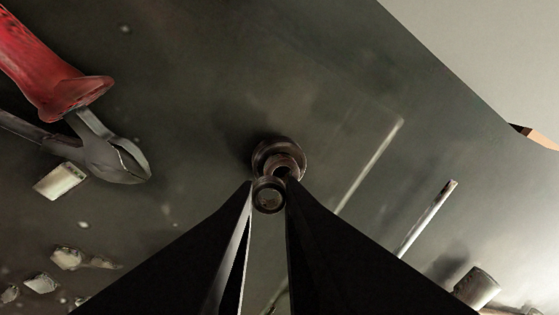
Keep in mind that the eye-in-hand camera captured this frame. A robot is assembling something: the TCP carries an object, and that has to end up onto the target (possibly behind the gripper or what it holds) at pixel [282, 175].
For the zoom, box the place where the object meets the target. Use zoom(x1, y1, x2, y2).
zoom(190, 90, 330, 230)
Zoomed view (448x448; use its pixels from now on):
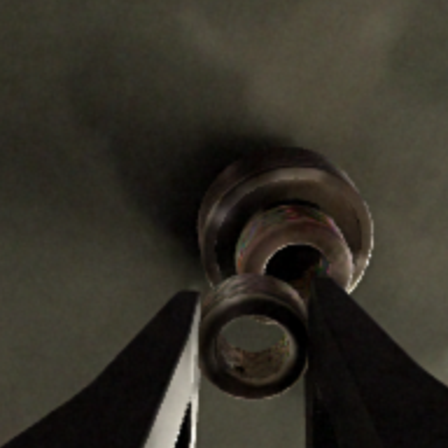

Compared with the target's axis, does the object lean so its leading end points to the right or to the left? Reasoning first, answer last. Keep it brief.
Leading end at [253, 321]
10 mm back along its center line: [253, 355]
If it were straight, that would be at [263, 361]
The difference has a component of 8.2 px to the left
At about 7.52 px/mm, that's 8.2 / 7.52 = 1.1 mm
Its tail end leans asin(1.1 / 10) = 6° that way, so its leading end points to the right
Final answer: Right

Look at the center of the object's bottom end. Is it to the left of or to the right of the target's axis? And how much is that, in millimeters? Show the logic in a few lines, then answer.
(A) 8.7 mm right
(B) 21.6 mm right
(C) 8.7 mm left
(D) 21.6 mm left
Leading end at [253, 321], target at [297, 275]
Gap along the axis ≈ 12.7 mm
Pushed straight on, it lands at [242, 279]
Its miss has a component of 53.7 px to the left
Scale that way ≈ 6.19 px/mm
Offset = 53.7 / 6.19 = 8.7 mm
Final answer: C

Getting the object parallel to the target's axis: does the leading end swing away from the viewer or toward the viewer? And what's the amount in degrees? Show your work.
Leading end at [253, 321]
10 mm back along its center line: [253, 355]
If it were straight, that would be at [263, 361]
The difference has a component of 7.8 px toward the viewer
At about 6.18 px/mm, that's 7.8 / 6.18 = 1.3 mm
Its tail end leans asin(1.3 / 10) = 7° that way, so its leading end points away from the viewer
Final answer: 7° toward

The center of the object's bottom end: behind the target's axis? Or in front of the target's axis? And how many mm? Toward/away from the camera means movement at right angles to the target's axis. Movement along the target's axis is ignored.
2.5 mm in front

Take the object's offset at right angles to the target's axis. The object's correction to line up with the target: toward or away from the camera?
Away

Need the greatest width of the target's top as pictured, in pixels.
117

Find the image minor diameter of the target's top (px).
100

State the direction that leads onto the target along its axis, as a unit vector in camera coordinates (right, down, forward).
[-0.18, -0.41, 0.90]
